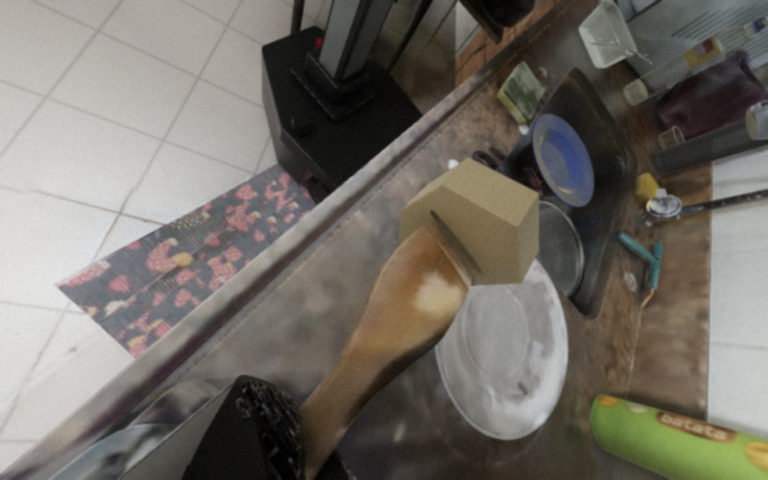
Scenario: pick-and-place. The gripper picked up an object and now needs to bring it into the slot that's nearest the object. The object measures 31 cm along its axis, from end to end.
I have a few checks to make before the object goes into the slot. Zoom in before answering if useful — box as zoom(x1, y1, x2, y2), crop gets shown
zoom(150, 70, 560, 480)
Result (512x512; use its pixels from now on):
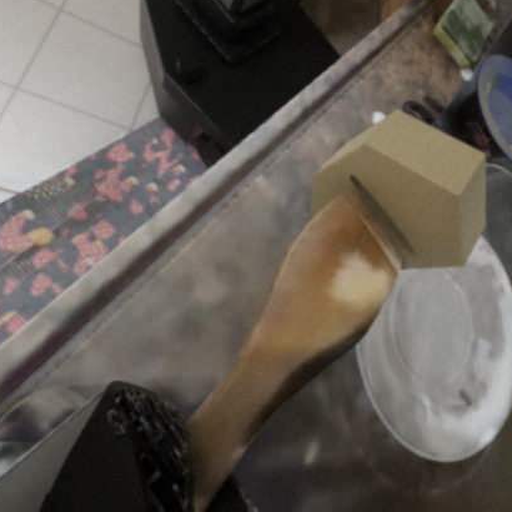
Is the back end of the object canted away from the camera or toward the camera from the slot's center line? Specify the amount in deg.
Toward, 16 degrees
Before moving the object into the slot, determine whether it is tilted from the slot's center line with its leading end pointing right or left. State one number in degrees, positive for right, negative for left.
-1
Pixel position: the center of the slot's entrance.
x=383, y=216
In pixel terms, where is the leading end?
x=375, y=224
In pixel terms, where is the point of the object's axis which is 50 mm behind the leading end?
x=338, y=275
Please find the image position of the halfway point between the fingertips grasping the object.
x=186, y=449
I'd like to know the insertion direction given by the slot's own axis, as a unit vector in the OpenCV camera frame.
[0.63, -0.63, 0.45]
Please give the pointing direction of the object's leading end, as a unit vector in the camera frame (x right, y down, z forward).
[0.56, -0.48, 0.68]
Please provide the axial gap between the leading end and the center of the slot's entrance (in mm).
6.9 mm
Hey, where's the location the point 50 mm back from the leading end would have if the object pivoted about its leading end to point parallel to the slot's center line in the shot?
x=328, y=286
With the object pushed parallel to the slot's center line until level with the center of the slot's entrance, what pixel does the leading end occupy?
x=381, y=217
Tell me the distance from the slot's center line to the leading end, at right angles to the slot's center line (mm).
1.8 mm
